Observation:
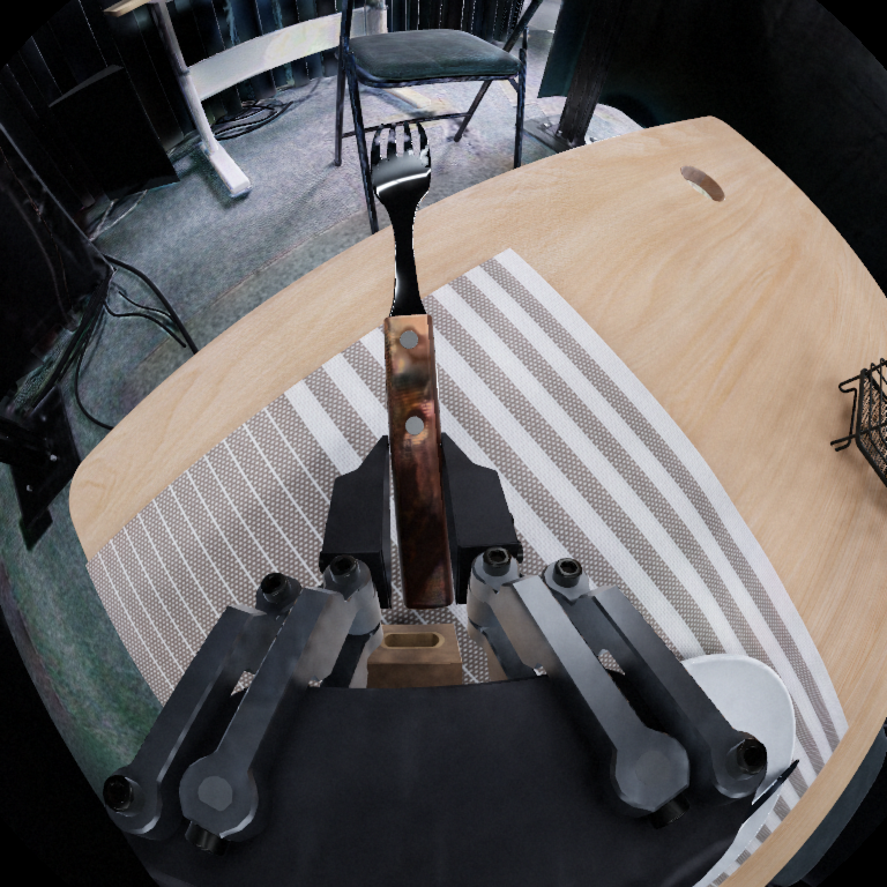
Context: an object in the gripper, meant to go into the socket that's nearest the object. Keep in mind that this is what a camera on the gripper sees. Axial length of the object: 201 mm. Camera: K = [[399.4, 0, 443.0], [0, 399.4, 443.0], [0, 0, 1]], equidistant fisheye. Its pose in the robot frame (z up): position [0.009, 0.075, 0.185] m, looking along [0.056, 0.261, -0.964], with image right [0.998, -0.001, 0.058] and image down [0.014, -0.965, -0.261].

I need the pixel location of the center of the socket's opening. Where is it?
(411, 640)

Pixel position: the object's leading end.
(428, 606)

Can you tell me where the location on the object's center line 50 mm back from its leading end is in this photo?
(418, 467)

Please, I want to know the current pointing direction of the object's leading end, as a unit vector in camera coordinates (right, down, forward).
[0.06, 1.00, 0.07]

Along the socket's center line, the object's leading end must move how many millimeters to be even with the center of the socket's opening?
9.3 mm

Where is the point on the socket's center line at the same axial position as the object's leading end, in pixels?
(410, 616)

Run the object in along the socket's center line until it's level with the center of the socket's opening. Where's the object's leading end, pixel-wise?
(429, 629)

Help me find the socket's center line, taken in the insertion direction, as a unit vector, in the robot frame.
[0.03, -0.97, -0.24]

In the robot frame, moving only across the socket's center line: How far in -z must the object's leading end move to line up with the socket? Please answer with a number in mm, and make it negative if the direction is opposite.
-8.2

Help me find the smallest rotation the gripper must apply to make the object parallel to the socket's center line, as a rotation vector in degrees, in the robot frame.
[-5, 1, -3]

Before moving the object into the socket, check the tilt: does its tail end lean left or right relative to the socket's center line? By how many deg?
left, 3 degrees

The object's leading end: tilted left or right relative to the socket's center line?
right

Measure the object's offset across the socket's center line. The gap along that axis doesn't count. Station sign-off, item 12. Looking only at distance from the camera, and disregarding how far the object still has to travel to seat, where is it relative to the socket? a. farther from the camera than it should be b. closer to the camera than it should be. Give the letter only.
a

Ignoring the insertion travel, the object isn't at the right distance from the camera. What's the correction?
Bring it closer to the camera.

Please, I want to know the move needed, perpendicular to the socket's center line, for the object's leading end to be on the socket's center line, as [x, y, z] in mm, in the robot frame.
[-6.3, -2.2, 8.2]

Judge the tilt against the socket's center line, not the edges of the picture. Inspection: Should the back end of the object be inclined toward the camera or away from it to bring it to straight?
The back end should be inclined 5° away from the camera.

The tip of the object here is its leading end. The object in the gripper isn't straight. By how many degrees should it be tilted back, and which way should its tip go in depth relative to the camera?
5°, tip toward the camera

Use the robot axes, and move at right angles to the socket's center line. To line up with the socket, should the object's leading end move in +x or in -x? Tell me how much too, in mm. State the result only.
-x, 6.3 mm
